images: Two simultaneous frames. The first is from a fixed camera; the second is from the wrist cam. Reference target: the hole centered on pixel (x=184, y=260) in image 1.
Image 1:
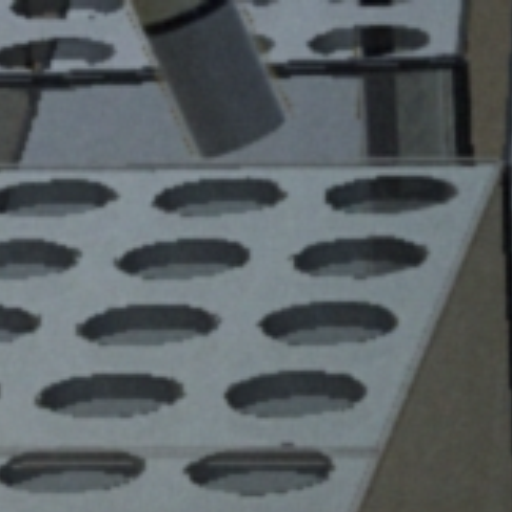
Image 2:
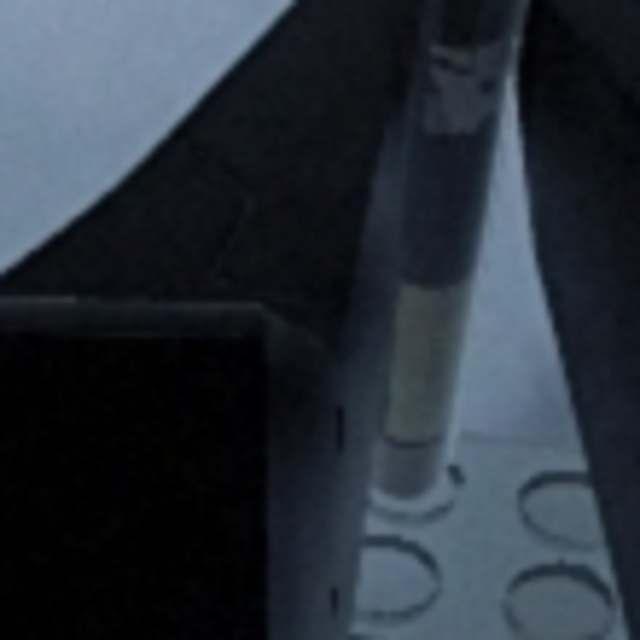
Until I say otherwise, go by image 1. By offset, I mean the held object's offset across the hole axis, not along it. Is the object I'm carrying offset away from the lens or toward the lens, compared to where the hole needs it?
It's offset toward the lens.
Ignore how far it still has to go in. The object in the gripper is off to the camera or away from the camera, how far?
To the camera, 1 mm.
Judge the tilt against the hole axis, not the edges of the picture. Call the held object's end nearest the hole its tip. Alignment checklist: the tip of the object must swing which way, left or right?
left
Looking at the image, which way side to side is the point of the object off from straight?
Right
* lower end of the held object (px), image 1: [243, 137]
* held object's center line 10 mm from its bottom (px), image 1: [197, 34]
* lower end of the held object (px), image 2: [404, 464]
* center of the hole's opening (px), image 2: [384, 573]
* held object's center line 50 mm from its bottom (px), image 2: [439, 183]
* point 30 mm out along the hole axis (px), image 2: [414, 361]
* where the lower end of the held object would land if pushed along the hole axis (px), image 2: [393, 536]
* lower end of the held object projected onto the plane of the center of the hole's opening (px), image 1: [251, 259]
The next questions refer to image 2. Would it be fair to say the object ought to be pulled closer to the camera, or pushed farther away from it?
pulled
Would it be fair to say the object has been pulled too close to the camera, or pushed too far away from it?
pushed
